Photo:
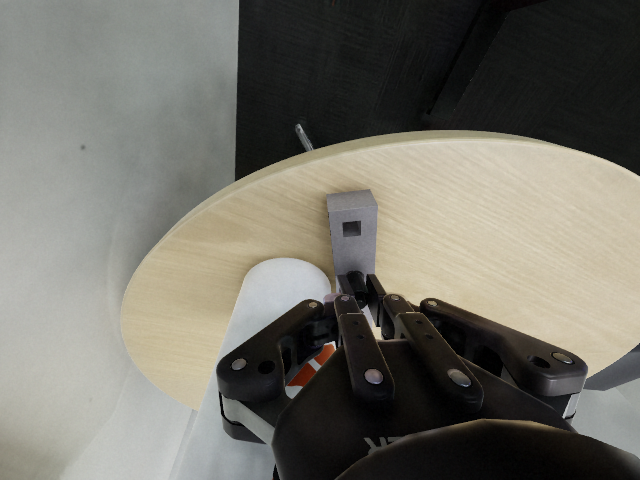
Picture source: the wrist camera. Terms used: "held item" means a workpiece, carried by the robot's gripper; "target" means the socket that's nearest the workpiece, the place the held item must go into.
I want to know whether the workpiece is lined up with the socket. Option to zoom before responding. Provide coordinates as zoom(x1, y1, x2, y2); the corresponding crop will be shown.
zoom(300, 240, 400, 340)
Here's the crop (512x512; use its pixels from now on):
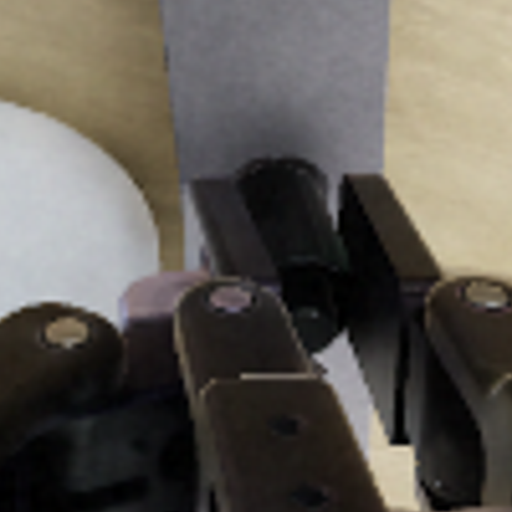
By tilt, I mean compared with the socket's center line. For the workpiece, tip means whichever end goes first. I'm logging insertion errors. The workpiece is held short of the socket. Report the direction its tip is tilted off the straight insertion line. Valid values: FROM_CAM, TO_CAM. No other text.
FROM_CAM
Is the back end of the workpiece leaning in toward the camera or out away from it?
toward
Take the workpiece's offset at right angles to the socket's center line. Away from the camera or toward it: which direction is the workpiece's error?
Toward the camera.
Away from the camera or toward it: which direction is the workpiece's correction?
Away from the camera.
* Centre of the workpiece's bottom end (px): [273, 202]
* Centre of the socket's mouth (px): [274, 195]
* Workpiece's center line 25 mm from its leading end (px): [299, 319]
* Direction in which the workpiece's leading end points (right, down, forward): [-0.02, -0.50, 0.87]
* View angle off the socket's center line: 47.7 degrees
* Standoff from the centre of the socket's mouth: 5.2 mm
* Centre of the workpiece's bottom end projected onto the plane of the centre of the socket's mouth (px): [268, 179]
